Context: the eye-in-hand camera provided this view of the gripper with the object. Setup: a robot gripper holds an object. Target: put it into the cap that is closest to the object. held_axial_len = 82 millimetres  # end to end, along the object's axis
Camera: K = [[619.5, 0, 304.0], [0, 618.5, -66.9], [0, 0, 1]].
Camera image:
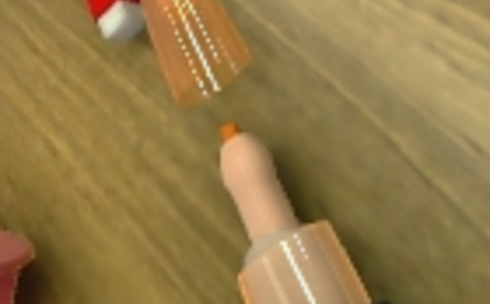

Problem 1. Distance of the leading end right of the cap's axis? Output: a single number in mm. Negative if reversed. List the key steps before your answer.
Leading end at (227, 122), cap at (213, 80)
Gap along the axis ≈ 13.4 mm
Pushed straight in, it lands at (206, 80)
Its miss has a component of 6.2 px left
Scale that way ≈ 3.75 px/mm
Offset = 6.2 / 3.75 = 1.7 mm
Final answer: -1.7

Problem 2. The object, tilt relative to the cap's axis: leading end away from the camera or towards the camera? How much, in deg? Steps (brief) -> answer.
If it were straight, the object would be seen about 71° from end-on
It's seen about 69° from end-on
Its tail end leans 71 - 69 = 2° towards the camera, so its leading end points away from the camera
Final answer: away, 2°

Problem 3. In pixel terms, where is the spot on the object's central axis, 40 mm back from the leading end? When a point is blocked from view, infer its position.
(295, 277)

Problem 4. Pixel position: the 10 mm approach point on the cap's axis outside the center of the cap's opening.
(228, 111)

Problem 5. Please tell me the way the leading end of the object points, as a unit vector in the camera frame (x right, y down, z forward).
[-0.45, -0.71, 0.54]

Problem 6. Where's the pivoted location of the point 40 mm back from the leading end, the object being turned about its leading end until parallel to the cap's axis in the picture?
(299, 275)
